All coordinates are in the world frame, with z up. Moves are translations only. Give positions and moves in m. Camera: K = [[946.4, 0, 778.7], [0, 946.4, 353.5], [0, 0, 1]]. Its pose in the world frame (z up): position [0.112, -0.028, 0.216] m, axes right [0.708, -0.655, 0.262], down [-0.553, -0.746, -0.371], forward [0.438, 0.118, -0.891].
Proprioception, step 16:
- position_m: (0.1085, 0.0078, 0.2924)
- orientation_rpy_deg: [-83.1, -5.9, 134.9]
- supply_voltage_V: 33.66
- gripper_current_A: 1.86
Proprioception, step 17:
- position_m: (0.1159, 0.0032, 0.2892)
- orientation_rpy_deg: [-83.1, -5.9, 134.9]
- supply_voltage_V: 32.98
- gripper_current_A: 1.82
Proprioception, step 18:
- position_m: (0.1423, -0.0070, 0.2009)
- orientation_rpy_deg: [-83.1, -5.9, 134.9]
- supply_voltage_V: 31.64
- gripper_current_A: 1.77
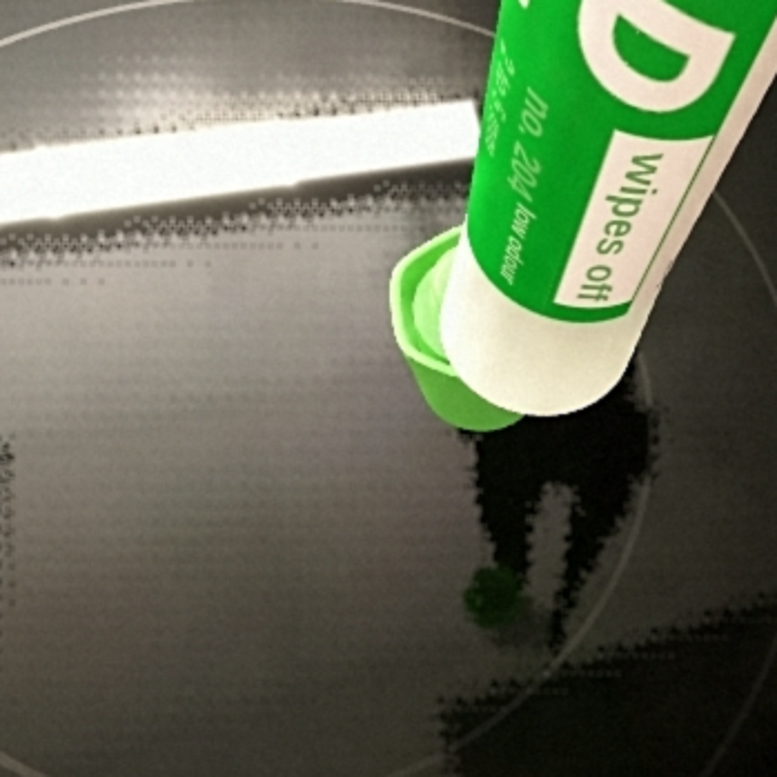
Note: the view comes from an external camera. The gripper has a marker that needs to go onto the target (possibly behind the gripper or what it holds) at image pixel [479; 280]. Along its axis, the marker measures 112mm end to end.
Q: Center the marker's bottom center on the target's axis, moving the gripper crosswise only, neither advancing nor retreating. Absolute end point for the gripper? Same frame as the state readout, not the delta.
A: (0.1416, 0.0019, 0.2009)
